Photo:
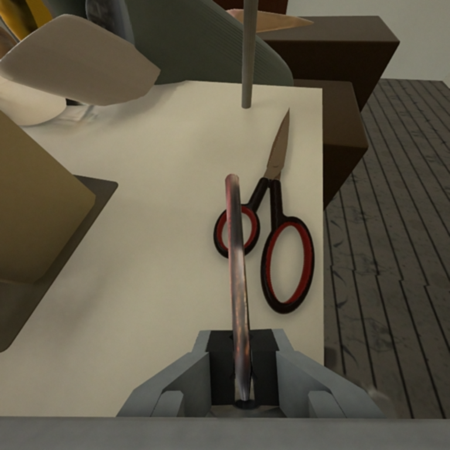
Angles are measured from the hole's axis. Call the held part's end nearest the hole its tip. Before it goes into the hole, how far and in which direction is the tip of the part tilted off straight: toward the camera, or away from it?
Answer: 8° away from the camera
